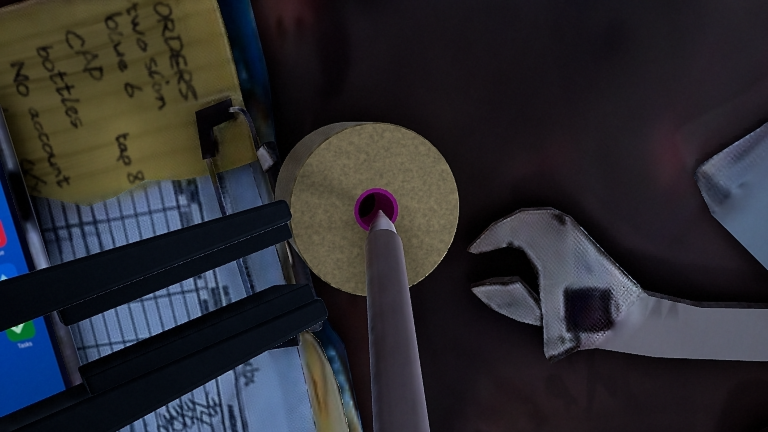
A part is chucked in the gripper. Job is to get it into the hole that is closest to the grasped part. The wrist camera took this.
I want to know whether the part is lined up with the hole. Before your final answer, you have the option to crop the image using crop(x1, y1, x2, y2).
crop(340, 160, 440, 260)
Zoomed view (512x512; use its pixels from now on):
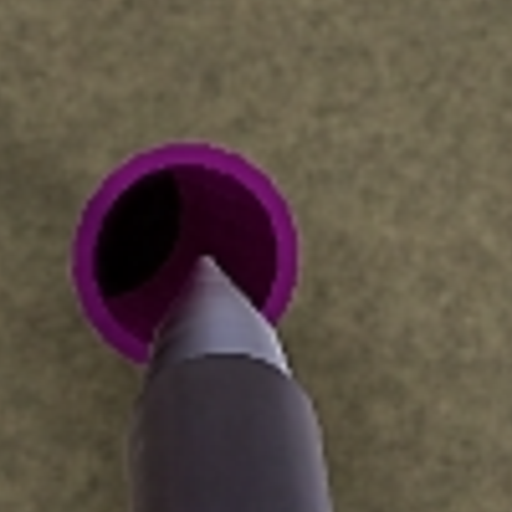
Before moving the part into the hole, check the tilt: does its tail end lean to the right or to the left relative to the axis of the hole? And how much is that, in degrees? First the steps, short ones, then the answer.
Leading end at [204, 264]
20 mm back along its center line: [221, 433]
If it were straight, that would be at [294, 309]
The difference has a component of 66.5 px to the left
At about 19.47 px/mm, that's 66.5 / 19.47 = 3.4 mm
Its tail end leans asin(3.4 / 20) = 10° that way, so its leading end points to the right
=> Left, 10°
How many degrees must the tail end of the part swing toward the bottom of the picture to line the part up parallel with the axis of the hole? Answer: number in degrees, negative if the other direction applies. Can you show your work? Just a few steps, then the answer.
Leading end at [204, 264]
20 mm back along its center line: [221, 433]
If it were straight, that would be at [294, 309]
The difference has a component of 125.1 px toward the bottom of the picture
At about 19.82 px/mm, that's 125.1 / 19.82 = 6.3 mm
Its tail end leans asin(6.3 / 20) = 18° that way, so its leading end points toward the top of the picture
=> -18
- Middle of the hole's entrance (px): [186, 258]
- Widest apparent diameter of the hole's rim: 188 px
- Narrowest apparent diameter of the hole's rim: 181 px
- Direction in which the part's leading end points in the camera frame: [-0.05, -0.43, 0.90]
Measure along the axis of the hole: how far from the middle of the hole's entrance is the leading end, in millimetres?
Hard to tell from nearly end-on: about 0 to 16 mm. A look from the side would settle it.
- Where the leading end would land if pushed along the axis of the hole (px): [195, 259]
